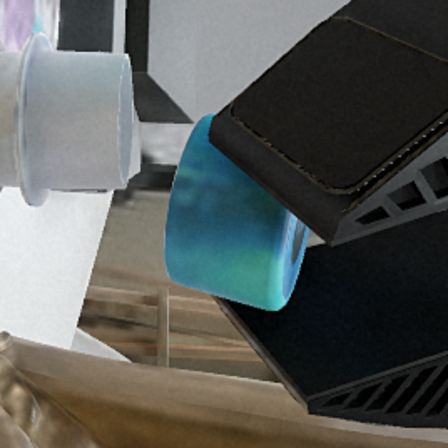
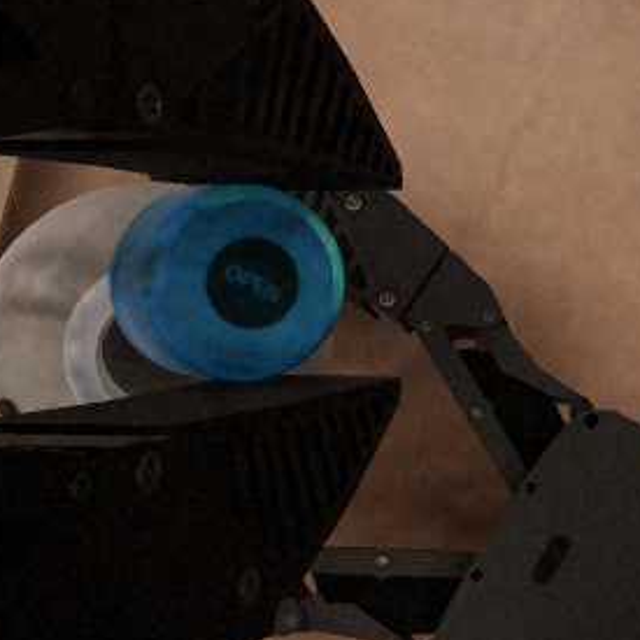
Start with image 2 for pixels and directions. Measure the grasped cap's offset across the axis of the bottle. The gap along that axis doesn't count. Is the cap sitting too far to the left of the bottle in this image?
No
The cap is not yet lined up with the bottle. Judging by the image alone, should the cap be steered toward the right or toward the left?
Toward the left
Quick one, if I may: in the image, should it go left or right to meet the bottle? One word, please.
left
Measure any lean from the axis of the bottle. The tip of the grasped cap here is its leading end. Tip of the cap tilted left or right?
Left
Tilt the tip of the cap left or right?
Right
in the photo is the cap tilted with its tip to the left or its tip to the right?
left
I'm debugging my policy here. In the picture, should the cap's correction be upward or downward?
Downward
